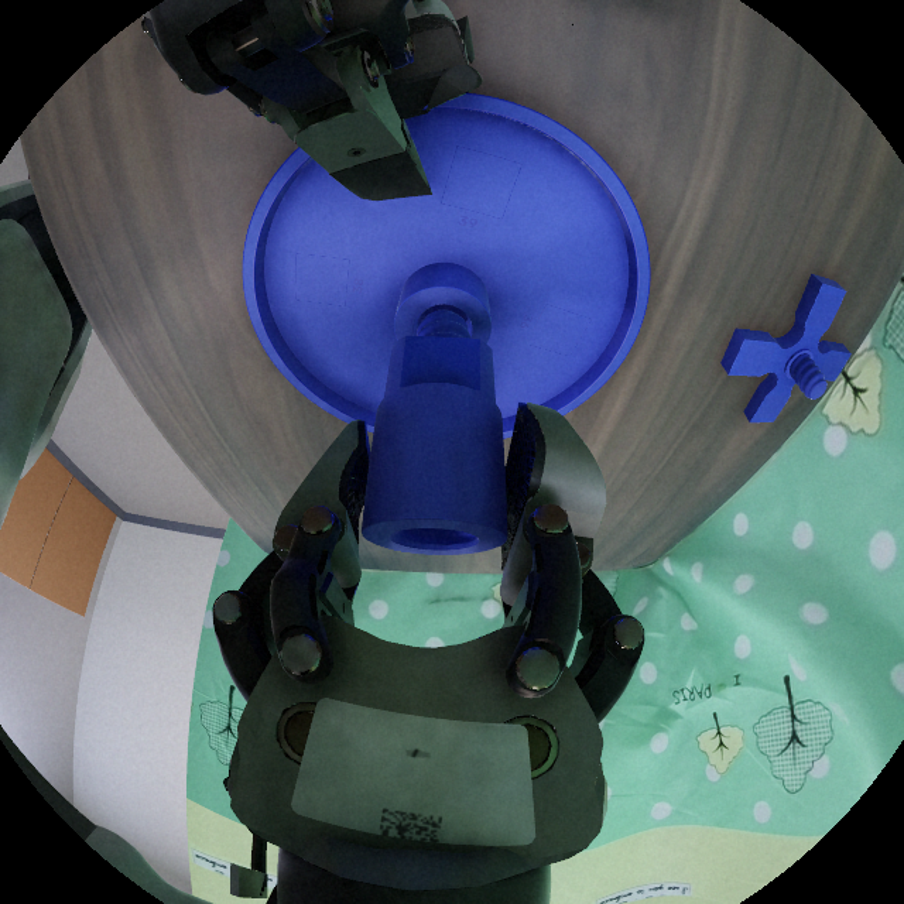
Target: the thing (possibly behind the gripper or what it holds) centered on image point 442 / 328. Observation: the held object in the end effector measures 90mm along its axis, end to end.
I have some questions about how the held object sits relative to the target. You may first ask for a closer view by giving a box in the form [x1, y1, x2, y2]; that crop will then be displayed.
[290, 210, 590, 510]
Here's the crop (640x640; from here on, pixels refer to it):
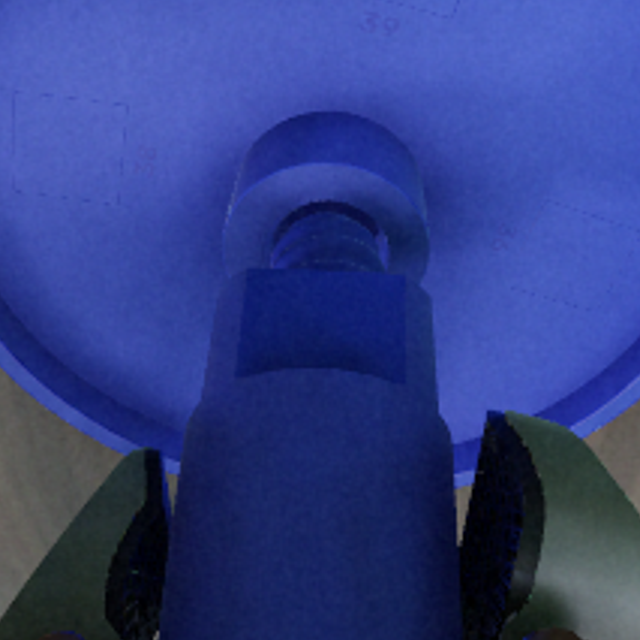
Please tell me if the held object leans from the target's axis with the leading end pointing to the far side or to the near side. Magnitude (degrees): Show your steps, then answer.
If it were straight, the held object would be seen about 33° from end-on
It's seen about 42° from end-on
Its back end leans 42 - 33 = 9° to the far side, so its leading end points to the near side
Answer: 9 degrees to the near side
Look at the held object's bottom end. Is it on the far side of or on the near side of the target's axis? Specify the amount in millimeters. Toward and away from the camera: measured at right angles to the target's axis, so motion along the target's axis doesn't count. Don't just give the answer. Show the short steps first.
Leading end at (328, 242), target at (326, 253)
Gap along the axis ≈ 5.2 mm
Pushed straight in, it lands at (328, 229)
Its miss has a component of 24.1 px to the near side
Scale that way ≈ 4.02 px/mm
Offset = 24.1 / 4.02 = 6.0 mm
Answer: 6.0 mm to the near side
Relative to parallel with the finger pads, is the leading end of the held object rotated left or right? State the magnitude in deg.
1 degree left
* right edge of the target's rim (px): (388, 257)
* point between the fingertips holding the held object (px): (319, 466)
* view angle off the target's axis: 34 degrees
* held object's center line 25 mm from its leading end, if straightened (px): (323, 321)
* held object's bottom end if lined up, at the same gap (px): (325, 267)
